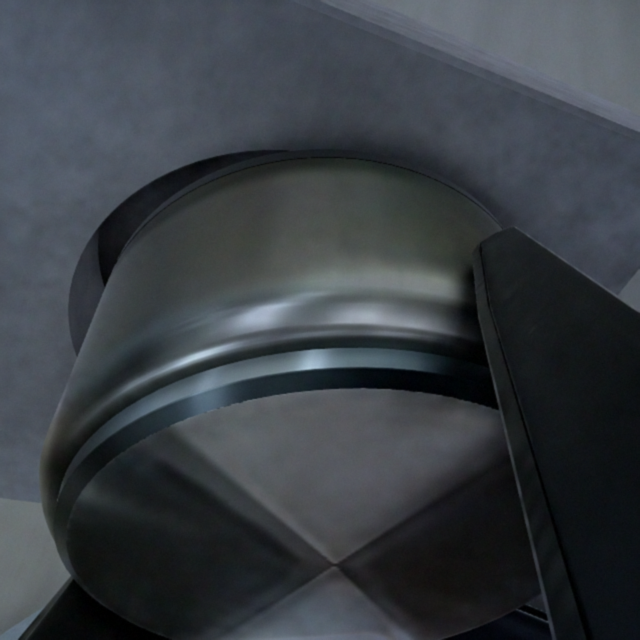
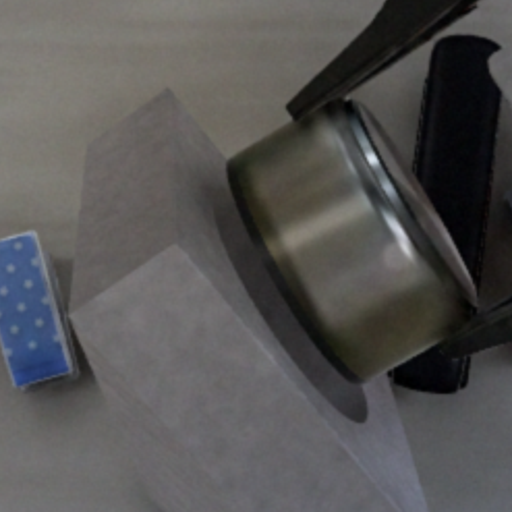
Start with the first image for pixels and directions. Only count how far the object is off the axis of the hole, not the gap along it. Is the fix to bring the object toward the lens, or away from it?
Away from the lens, 3 mm.
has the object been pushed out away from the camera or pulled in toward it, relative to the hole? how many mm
pulled in toward the camera, 3 mm
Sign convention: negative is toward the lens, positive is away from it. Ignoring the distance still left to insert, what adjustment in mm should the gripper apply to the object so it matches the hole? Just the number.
3
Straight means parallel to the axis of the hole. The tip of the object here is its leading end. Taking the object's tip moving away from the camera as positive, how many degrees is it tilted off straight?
-2.6°
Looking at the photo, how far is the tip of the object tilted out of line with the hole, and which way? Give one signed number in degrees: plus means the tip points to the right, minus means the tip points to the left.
2.5°
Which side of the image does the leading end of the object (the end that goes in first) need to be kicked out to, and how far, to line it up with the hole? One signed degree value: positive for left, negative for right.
2.5°
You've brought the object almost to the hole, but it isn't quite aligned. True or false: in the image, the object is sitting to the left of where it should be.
False
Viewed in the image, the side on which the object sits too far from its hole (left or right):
Right
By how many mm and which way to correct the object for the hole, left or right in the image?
7 mm left
